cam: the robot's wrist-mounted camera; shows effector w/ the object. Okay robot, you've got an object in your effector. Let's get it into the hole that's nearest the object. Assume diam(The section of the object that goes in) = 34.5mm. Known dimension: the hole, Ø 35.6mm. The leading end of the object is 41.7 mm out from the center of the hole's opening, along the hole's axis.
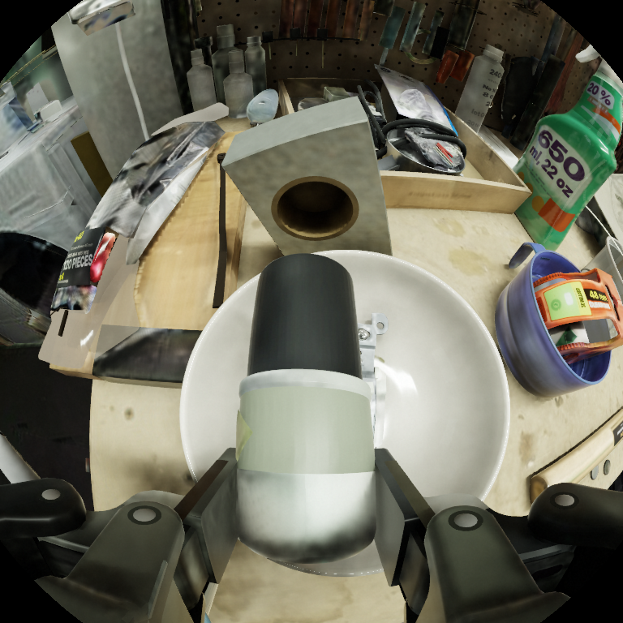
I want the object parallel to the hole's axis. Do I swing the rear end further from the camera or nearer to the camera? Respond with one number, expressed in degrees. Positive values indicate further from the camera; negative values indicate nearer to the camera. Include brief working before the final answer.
If it were straight, the object would be seen about 58° from end-on
It's seen about 52° from end-on
Its rear end leans 58 - 52 = 6° nearer to the camera, so its leading end points further from the camera
=> +6

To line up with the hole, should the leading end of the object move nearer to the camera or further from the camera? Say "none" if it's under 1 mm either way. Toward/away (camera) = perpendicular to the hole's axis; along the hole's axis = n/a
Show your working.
Leading end at [305, 283], hole at [315, 211]
Gap along the axis ≈ 41.7 mm
Pushed straight in, it lands at [306, 206]
Its miss has a component of 5.4 px nearer to the camera
Scale that way ≈ 1.6 px/mm
Offset = 5.4 / 1.6 = 3.4 mm
=> Further

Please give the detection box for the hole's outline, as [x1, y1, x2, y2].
[277, 181, 353, 237]

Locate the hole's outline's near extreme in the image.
[315, 181]

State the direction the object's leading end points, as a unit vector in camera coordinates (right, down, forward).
[0.00, -0.85, 0.53]

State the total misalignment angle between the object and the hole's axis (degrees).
5°
